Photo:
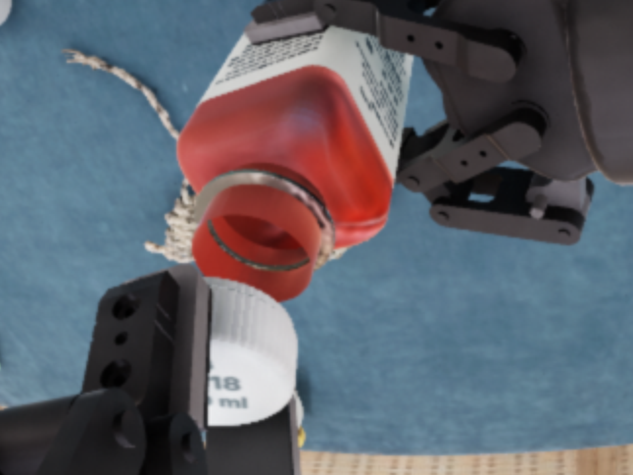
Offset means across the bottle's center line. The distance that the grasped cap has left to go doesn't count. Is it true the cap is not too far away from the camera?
Yes

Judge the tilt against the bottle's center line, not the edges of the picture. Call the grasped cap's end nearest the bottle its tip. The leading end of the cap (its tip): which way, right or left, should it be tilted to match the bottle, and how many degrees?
Right, 11°

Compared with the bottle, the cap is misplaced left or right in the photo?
Left

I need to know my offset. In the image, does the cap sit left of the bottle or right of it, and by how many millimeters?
Left of it, 2.7 mm

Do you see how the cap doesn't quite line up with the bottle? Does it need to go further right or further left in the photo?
It needs to go further right.
